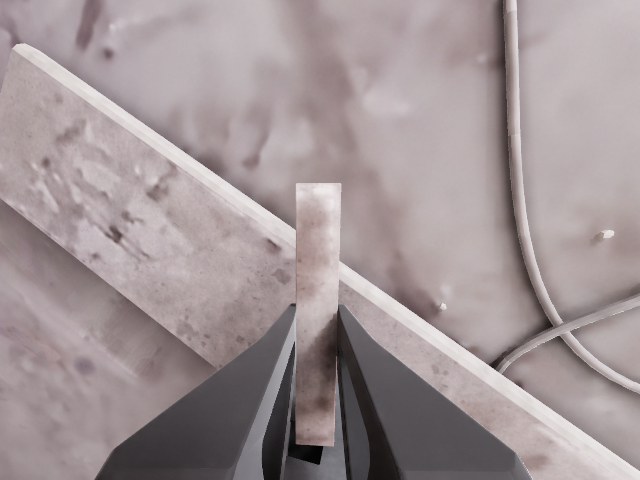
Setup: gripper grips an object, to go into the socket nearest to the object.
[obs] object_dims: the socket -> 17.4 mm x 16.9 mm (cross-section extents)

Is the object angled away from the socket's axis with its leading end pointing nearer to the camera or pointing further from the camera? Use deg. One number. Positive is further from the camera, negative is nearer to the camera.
-4
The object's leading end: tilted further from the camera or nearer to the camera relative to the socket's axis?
nearer
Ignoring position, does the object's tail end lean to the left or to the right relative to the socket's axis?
left
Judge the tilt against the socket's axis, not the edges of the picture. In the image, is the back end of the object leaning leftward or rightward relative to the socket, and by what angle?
Leftward, 6°
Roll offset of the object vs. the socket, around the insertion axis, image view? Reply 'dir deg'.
ccw 9
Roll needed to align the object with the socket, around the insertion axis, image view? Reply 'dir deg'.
cw 9
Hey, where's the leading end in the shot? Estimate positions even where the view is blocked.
[315, 430]
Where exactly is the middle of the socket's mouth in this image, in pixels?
[304, 440]
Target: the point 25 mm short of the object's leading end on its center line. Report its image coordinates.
[316, 379]
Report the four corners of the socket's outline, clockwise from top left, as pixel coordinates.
[291, 420], [326, 429], [319, 465], [279, 453]
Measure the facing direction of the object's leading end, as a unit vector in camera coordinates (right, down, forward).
[-0.02, 0.99, 0.17]
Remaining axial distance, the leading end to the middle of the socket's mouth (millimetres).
6.4 mm
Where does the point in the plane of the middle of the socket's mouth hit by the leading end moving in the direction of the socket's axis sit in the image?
[314, 441]
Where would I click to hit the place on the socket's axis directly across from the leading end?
[305, 429]
